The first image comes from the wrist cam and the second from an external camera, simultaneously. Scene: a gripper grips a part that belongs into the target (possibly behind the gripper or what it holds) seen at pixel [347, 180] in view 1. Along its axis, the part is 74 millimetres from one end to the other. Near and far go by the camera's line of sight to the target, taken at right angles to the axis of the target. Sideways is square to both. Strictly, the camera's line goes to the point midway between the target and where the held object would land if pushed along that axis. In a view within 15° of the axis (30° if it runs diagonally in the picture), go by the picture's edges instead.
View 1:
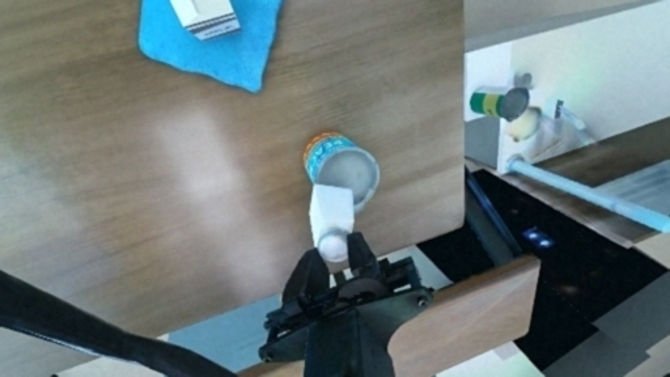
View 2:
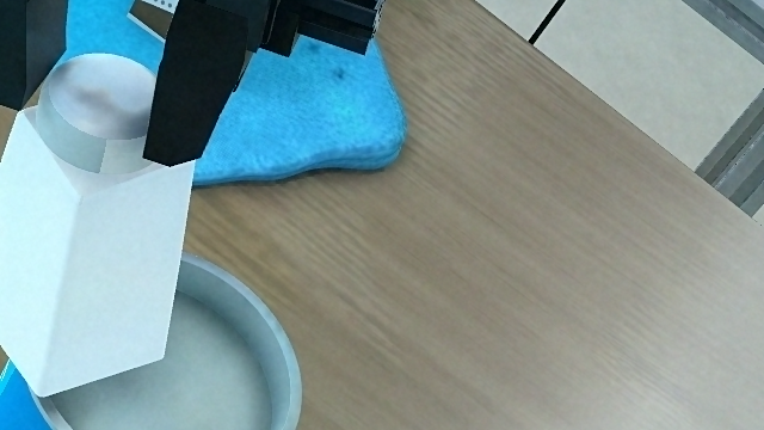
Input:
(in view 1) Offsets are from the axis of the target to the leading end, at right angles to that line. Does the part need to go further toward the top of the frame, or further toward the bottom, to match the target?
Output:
Further toward the top
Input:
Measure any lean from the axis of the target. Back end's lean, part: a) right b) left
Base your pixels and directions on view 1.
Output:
b
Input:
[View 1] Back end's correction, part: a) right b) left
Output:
a
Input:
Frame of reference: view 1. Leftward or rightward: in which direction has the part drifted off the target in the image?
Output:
Leftward
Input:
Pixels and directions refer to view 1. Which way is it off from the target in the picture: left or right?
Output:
Left
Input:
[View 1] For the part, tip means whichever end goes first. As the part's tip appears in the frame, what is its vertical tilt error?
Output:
Tip tilted up
